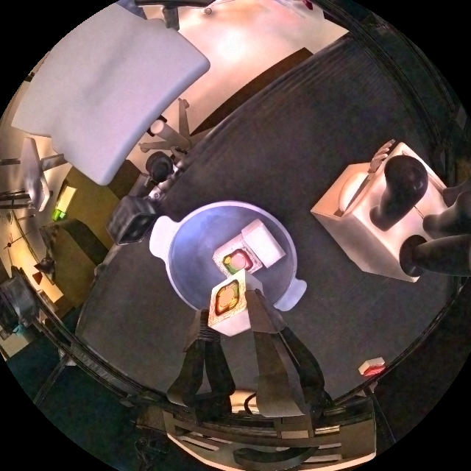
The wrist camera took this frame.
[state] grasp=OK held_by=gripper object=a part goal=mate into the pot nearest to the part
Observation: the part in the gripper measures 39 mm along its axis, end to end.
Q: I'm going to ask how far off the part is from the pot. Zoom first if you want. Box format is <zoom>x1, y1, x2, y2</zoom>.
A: <zoom>100, 160, 330, 390</zoom>
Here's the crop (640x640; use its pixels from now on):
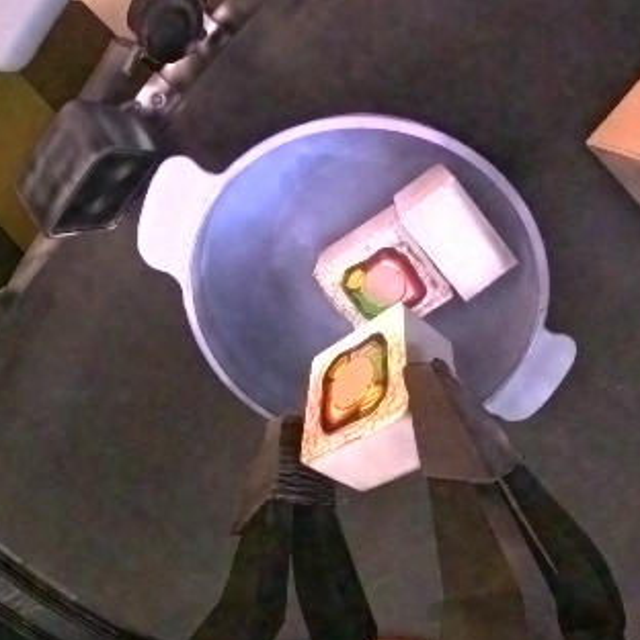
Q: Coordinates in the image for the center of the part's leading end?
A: x=380, y=349
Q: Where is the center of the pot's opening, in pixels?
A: x=363, y=309
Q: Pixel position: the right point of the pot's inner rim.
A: x=539, y=313
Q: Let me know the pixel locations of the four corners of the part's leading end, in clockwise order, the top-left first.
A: x=313, y=358, x=402, y=299, x=449, y=338, x=361, y=390
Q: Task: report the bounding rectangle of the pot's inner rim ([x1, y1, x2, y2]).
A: [193, 127, 537, 441]
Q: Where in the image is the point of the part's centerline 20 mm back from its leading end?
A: x=380, y=401
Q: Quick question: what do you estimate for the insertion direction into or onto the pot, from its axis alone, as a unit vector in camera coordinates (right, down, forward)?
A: [0.01, -0.29, 0.96]
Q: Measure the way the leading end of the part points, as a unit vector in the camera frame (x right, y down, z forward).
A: [0.00, -0.52, 0.85]
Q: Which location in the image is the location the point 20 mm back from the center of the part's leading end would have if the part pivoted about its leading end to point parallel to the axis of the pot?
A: x=379, y=388
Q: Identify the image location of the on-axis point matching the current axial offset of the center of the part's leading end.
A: x=362, y=325
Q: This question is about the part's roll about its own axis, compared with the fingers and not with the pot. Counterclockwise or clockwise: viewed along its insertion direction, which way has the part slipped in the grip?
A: It has slipped counterclockwise in the grip.
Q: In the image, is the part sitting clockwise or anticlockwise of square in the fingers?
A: anticlockwise
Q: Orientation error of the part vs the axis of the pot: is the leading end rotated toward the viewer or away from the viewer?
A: toward
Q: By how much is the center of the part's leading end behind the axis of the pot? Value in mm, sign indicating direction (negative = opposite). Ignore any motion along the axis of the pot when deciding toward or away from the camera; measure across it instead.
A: 8.1
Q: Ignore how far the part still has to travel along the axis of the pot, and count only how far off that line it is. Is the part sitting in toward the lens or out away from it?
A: out
